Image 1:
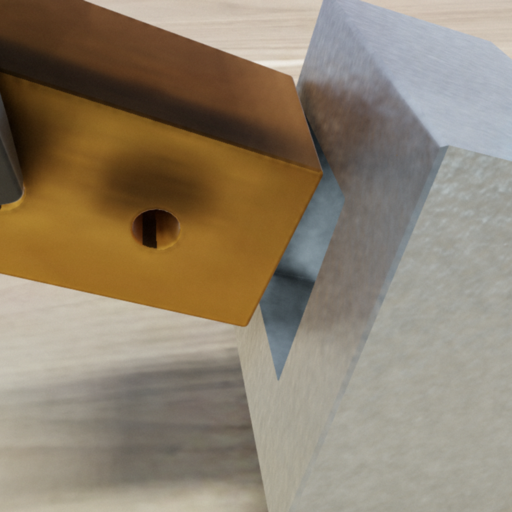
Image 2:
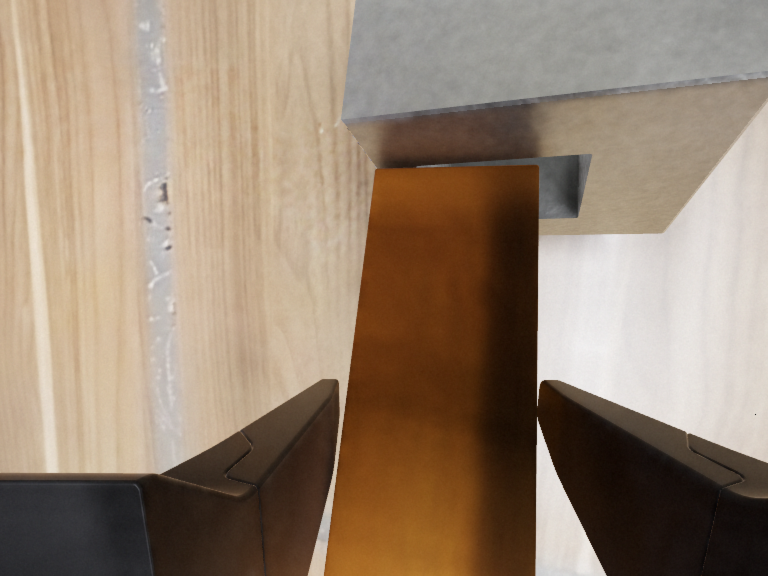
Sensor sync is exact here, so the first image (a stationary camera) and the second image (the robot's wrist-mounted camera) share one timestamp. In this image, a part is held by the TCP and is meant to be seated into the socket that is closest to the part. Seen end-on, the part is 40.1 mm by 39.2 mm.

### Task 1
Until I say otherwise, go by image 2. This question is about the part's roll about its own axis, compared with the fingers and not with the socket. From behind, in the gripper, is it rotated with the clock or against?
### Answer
against
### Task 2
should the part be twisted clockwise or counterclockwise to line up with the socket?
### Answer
counterclockwise
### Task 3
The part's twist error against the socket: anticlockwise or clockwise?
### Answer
The twist error is clockwise.
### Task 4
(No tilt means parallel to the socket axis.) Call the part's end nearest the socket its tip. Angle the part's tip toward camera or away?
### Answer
toward
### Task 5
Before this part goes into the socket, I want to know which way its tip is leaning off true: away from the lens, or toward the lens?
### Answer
Away from the lens
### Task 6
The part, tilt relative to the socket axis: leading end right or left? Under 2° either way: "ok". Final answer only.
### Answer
ok
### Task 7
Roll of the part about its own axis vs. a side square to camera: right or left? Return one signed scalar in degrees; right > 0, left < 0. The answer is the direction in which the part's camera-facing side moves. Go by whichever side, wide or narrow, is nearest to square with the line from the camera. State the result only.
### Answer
-5
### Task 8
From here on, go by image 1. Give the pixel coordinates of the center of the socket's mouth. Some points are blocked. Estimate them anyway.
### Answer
[291, 240]
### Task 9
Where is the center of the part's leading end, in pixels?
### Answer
[271, 199]
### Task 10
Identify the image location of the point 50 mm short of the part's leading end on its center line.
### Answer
[22, 126]
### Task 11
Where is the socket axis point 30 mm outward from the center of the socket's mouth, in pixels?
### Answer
[140, 211]
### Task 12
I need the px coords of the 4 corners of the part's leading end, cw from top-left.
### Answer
[294, 75], [325, 173], [247, 329], [230, 219]
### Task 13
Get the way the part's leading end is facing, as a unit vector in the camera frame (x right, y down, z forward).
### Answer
[0.88, 0.21, 0.42]
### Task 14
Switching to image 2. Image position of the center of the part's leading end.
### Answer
[458, 202]
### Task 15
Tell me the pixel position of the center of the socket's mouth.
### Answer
[504, 194]
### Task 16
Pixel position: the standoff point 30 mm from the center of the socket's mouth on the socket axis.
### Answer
[500, 298]
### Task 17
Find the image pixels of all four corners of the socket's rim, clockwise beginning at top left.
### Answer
[415, 166], [592, 153], [578, 218], [446, 221]
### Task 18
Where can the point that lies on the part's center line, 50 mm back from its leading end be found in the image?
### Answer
[446, 379]
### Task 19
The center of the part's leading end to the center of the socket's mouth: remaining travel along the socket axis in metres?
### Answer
0.0029 m
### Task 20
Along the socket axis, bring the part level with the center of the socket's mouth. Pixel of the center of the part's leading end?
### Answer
[458, 193]
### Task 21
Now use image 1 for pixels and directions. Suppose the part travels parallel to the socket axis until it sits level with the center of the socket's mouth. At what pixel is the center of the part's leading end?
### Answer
[284, 202]
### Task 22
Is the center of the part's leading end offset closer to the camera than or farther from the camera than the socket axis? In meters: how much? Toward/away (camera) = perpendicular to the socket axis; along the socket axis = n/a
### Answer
Farther, 0.0104 m
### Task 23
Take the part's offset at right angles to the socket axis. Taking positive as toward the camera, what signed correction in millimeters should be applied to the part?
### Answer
+10.4 mm
